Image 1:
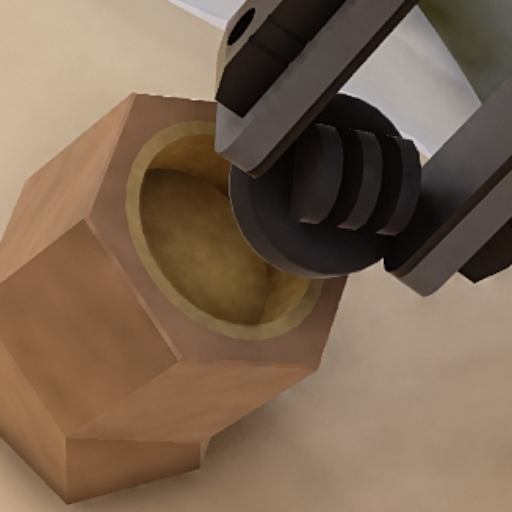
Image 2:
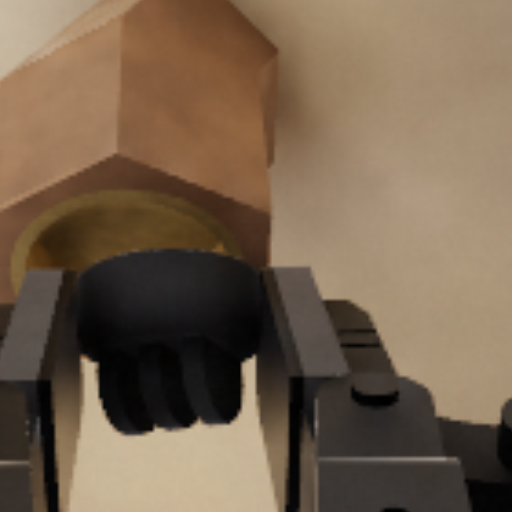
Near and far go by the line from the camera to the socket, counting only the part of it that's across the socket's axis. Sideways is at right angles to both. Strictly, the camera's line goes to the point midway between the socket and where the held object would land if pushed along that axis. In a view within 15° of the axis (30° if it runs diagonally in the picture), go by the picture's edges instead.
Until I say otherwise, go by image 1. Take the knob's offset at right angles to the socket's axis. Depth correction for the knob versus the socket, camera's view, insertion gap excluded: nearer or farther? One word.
nearer

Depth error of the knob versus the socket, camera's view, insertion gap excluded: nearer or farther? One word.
farther

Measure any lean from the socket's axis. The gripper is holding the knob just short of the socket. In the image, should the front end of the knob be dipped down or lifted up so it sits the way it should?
down

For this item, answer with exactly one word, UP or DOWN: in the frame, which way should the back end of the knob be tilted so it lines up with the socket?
UP

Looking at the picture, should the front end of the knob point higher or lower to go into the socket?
lower

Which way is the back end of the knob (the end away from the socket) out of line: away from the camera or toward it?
Toward it

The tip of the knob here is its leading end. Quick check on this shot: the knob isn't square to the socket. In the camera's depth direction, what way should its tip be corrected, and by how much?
Toward the camera, 19°
